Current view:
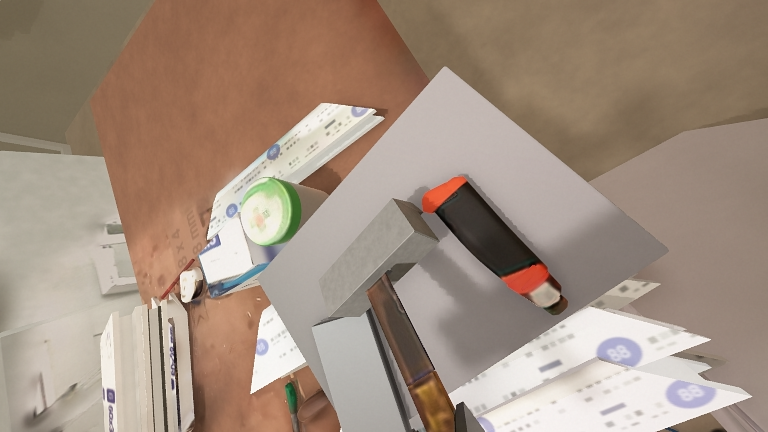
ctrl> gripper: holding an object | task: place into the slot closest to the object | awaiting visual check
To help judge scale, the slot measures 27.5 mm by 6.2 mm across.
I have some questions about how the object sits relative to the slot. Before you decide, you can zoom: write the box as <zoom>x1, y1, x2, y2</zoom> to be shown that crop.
<zoom>290, 220, 480, 410</zoom>
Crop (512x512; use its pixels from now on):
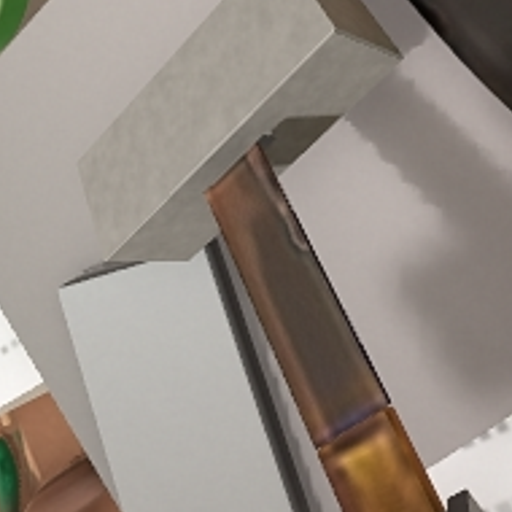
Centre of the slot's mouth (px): (239, 166)
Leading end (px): (230, 168)
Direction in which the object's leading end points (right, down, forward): [-0.42, -0.71, 0.57]
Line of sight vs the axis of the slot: 62°
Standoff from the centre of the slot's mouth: 7 mm
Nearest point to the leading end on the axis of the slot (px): (248, 186)
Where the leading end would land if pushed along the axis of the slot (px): (221, 146)

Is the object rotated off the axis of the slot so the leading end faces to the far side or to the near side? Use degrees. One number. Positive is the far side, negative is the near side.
-6

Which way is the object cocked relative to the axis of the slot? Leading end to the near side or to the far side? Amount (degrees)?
Near side, 6°

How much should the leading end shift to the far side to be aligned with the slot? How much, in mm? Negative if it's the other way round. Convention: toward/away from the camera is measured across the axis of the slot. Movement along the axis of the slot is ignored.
14

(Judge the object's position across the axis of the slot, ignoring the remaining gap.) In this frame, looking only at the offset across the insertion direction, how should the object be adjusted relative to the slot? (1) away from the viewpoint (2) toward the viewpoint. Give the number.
1
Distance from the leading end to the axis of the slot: 14 mm
